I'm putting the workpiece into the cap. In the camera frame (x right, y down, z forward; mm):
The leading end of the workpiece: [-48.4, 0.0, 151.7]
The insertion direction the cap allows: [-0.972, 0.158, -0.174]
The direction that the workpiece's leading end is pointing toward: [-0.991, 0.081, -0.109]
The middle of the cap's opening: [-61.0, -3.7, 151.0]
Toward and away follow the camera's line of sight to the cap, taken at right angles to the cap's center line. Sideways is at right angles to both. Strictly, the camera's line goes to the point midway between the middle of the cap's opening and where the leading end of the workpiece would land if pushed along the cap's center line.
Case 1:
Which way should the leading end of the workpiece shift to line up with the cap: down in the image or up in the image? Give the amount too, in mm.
Up, 6 mm
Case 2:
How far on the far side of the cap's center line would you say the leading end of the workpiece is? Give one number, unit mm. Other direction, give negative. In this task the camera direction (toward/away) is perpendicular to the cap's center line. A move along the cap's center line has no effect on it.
-2
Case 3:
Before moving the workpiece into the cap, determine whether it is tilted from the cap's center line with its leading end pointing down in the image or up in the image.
Up
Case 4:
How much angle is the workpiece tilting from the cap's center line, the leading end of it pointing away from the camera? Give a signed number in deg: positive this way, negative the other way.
4
